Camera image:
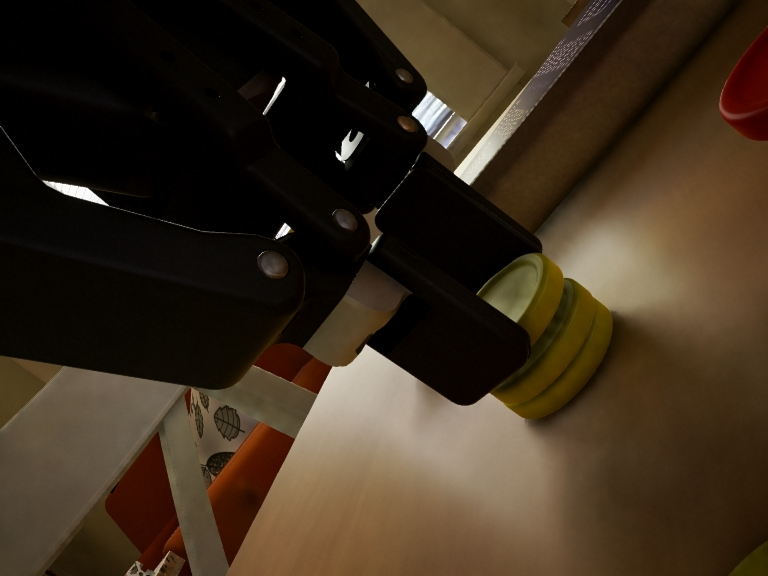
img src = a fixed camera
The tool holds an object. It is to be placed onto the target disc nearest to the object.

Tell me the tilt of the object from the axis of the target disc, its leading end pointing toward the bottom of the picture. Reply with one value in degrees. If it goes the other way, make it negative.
1

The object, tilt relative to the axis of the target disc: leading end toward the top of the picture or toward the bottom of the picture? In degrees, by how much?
1° down

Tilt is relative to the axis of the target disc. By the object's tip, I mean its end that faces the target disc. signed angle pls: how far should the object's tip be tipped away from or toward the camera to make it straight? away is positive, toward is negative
-5°

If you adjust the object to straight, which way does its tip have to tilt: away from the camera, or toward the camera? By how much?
Toward the camera, 5 degrees

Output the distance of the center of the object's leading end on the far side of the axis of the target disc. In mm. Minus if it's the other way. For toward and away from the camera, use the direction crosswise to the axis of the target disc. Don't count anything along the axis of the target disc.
0.3

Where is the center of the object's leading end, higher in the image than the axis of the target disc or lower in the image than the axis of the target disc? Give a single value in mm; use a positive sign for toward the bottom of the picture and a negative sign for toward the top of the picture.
-0.2

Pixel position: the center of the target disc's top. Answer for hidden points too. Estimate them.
[525, 332]

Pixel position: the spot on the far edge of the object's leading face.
[492, 306]

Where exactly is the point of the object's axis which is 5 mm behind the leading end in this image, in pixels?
[496, 309]

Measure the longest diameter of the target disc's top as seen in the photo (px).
141

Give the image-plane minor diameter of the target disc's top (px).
51

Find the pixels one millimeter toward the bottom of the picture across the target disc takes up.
4.4

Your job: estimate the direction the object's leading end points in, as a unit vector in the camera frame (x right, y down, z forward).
[0.78, 0.59, 0.21]

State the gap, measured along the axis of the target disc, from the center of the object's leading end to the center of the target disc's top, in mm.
3.7

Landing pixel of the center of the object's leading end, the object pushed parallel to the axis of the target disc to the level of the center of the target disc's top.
[525, 331]

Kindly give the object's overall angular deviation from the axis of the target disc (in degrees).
5
